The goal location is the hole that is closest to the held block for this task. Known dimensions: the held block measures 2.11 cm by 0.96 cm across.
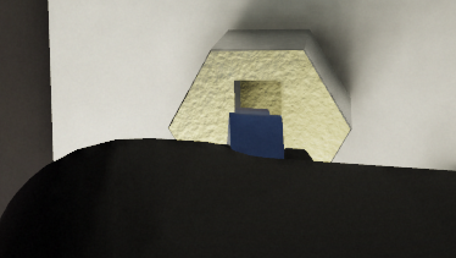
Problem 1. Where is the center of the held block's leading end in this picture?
x=248, y=153
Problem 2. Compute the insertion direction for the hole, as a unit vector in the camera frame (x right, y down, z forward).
[0.16, -0.21, 0.96]
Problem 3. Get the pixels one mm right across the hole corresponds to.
4.5
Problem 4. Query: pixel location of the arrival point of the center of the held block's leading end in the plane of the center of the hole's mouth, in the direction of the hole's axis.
x=258, y=126
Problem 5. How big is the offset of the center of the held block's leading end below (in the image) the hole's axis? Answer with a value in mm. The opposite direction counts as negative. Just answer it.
-0.6
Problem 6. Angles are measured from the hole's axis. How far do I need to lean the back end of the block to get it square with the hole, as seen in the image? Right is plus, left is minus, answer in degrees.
-8.5°
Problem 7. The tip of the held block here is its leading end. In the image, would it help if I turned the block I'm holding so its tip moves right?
Yes
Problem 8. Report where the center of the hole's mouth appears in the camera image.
x=258, y=128
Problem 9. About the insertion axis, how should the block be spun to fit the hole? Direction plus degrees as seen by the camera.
CCW 5.2°
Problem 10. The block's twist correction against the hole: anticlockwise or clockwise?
The twist correction is anticlockwise.
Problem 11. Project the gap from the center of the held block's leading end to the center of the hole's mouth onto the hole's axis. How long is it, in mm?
Unclear from nearly end-on: about 8 to 30 mm. A look from the side would settle it.
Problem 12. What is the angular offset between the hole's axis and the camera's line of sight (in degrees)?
14.0°
